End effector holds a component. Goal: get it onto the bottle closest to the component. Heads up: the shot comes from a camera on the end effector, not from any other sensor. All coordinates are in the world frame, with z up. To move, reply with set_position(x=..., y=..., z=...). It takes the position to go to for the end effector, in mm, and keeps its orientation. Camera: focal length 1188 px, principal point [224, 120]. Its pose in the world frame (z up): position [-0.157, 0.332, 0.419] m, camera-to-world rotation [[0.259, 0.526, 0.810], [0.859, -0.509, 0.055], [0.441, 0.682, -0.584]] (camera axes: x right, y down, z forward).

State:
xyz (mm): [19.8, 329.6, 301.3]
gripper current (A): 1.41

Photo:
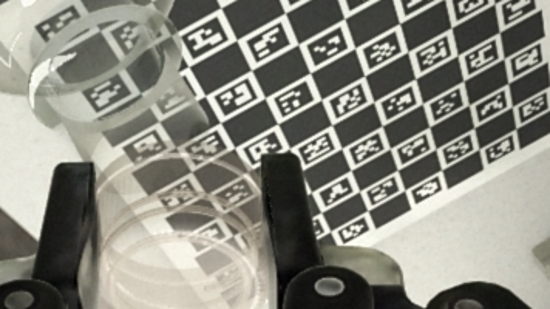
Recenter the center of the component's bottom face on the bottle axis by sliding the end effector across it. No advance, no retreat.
set_position(x=16.6, y=330.5, z=301.3)
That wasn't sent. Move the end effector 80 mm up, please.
set_position(x=19.8, y=329.6, z=381.3)
